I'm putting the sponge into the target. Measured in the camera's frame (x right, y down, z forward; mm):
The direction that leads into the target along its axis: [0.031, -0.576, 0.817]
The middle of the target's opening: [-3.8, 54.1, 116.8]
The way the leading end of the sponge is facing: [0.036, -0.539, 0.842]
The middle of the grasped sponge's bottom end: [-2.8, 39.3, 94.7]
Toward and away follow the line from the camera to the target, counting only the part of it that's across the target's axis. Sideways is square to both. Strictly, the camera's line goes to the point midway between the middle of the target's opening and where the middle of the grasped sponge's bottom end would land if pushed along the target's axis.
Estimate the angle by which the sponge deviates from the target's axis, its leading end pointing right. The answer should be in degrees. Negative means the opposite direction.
0

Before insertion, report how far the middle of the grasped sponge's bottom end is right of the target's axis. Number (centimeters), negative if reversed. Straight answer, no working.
0.0

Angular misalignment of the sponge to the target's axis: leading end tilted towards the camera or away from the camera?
away

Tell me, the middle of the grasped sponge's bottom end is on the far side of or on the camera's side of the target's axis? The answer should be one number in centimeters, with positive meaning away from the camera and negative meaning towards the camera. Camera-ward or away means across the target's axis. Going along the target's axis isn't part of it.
-2.5
